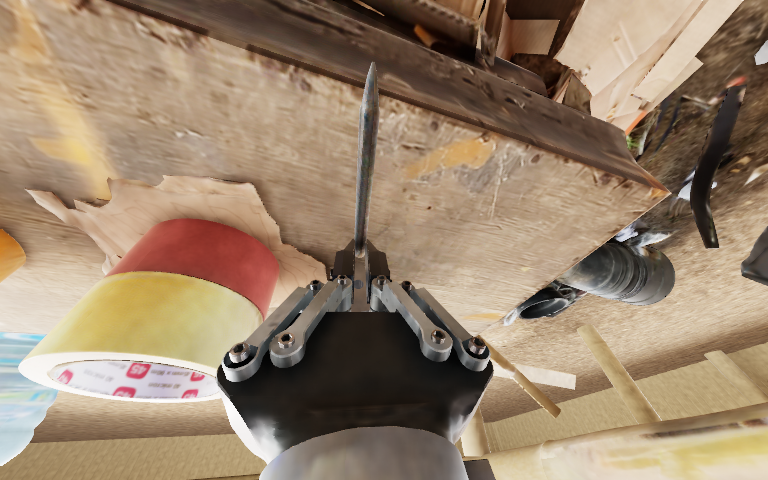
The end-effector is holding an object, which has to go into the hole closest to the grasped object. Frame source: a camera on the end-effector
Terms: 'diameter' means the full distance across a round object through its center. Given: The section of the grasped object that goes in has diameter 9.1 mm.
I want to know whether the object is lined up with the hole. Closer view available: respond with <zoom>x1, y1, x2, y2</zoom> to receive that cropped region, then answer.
<zoom>310, 200, 410, 300</zoom>
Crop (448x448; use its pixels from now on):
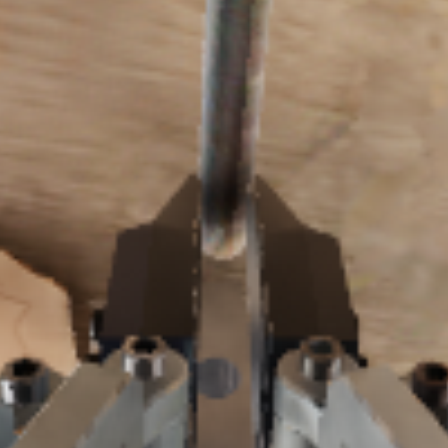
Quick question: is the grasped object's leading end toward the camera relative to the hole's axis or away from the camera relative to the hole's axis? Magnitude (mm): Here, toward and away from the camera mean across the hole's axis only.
Away, 8.8 mm
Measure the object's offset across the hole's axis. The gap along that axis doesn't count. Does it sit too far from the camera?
Yes.
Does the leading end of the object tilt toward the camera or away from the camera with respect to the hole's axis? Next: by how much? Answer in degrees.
Away, 8 deg
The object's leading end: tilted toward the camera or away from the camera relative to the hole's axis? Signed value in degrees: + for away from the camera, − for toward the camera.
8
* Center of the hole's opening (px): [215, 377]
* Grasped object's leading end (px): [221, 241]
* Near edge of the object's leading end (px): [219, 262]
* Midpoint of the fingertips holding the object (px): [224, 184]
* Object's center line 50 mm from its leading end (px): [236, 52]
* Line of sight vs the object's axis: 34 deg
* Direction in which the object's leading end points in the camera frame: [-0.12, 0.61, 0.79]
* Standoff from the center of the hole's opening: 30.7 mm
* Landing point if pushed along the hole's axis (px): [213, 341]
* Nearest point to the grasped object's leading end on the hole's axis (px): [224, 279]
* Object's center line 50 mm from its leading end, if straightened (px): [239, 22]
